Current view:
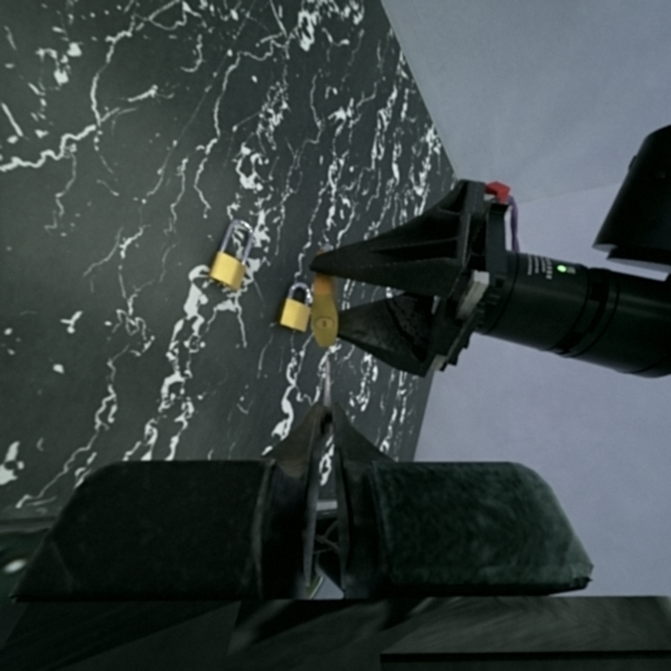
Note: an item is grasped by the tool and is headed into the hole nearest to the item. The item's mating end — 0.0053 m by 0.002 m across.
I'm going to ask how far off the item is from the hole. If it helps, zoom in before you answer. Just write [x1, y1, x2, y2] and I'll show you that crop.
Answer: [250, 280, 390, 420]
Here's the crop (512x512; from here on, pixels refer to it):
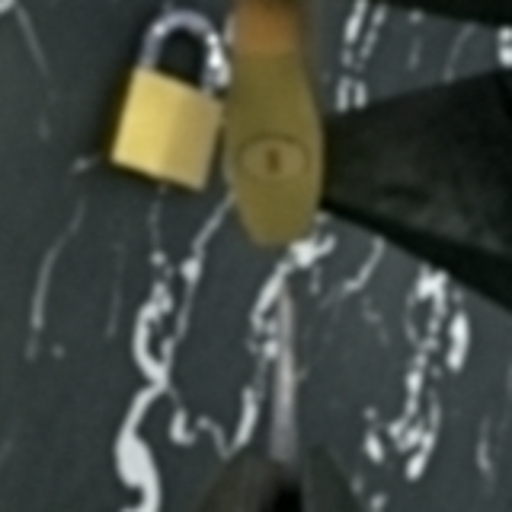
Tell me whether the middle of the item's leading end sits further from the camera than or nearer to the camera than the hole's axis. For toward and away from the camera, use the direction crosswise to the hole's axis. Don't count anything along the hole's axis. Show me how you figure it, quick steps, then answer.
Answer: Leading end at [285, 283], hole at [273, 160]
Gap along the axis ≈ 26.4 mm
Pushed straight in, it lands at [289, 147]
Its miss has a component of 14.1 px nearer to the camera
Scale that way ≈ 4.01 px/mm
Offset = 14.1 / 4.01 = 3.5 mm
Answer: nearer
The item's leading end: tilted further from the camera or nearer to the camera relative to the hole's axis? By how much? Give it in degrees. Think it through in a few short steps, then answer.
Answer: If it were straight, the item would be seen about 56° from end-on
It's seen about 78° from end-on
Its rear end leans 78 - 56 = 22° further from the camera, so its leading end points nearer to the camera
Answer: nearer, 22°
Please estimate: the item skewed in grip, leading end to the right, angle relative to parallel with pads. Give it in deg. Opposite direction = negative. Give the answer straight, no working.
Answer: 1
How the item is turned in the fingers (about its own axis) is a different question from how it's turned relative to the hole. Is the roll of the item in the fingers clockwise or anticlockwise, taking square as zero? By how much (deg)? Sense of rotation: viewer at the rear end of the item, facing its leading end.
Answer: Can't tell exactly from this view: somewhere between 6° clockwise and 30° anticlockwise. A closer look or another angle would help.
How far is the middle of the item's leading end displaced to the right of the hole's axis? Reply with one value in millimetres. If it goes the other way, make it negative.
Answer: 2.6
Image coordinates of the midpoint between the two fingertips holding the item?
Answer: [280, 429]
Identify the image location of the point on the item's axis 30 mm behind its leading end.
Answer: [282, 497]
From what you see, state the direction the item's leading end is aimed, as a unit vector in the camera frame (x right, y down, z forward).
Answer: [0.01, -0.96, 0.28]
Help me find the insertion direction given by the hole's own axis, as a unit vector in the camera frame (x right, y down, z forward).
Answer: [0.01, -0.79, 0.62]
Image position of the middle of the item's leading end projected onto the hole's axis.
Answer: [267, 295]
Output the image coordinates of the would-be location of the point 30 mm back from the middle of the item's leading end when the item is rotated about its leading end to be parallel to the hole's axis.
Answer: [280, 479]
